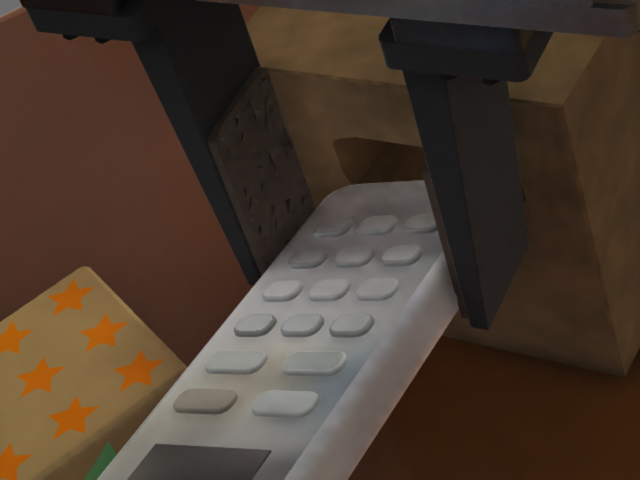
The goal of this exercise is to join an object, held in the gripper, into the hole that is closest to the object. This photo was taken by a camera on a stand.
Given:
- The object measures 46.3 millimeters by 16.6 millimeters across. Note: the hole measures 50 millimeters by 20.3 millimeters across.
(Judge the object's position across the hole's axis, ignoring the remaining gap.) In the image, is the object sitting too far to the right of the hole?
Yes
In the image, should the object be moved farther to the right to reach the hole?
No
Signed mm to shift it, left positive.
2 mm
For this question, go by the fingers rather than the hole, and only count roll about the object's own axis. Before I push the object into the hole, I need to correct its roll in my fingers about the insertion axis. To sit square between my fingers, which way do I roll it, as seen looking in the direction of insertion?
Clockwise
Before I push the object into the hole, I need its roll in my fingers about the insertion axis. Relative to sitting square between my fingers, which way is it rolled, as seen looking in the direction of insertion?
Counterclockwise
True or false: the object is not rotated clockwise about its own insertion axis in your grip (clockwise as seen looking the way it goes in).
True
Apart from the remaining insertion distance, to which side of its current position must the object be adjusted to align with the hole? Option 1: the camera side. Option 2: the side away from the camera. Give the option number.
1
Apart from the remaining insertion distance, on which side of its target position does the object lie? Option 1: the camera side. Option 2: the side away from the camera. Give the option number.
2
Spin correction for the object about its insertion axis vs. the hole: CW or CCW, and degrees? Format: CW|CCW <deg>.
CW 9
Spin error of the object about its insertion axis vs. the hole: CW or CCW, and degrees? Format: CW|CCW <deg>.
CCW 9
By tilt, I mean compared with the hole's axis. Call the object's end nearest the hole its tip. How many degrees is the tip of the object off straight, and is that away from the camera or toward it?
13°, away from the camera
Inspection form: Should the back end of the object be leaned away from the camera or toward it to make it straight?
The back end should be leaned 13° away from the camera.
